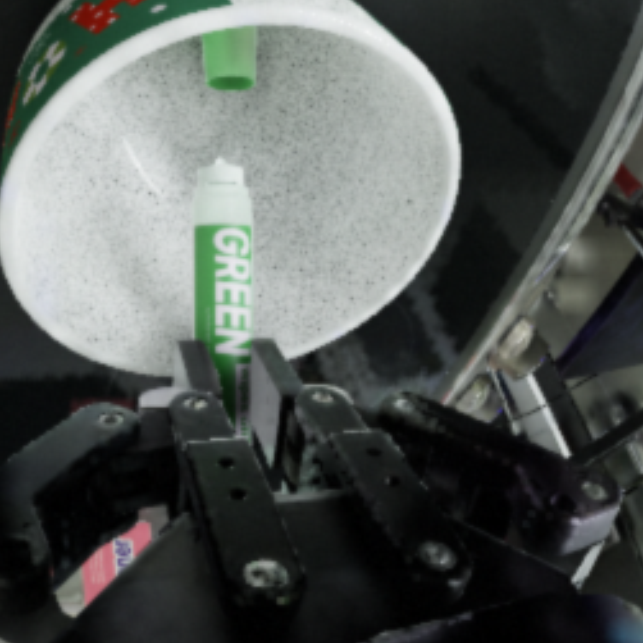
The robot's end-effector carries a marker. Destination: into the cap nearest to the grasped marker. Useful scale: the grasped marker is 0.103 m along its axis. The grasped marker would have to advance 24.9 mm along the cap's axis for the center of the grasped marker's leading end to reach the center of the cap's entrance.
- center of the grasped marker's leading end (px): (220, 157)
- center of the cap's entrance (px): (230, 83)
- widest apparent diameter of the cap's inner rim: 46 px
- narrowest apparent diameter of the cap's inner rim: 15 px
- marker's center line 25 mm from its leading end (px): (222, 241)
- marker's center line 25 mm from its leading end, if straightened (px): (220, 241)
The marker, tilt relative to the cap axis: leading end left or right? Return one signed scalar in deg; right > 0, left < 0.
-1
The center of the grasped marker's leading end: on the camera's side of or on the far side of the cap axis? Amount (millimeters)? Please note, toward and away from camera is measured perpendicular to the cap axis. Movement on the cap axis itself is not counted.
Can't tell exactly from this view: somewhere between 5.0 mm to the camera's side and 5.0 mm to the far side. I'd look again from closer, or from another side.
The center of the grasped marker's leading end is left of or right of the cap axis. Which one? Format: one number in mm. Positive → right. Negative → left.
-3.6
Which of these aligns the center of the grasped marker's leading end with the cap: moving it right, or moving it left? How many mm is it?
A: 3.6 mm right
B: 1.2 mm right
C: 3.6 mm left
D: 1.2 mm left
A
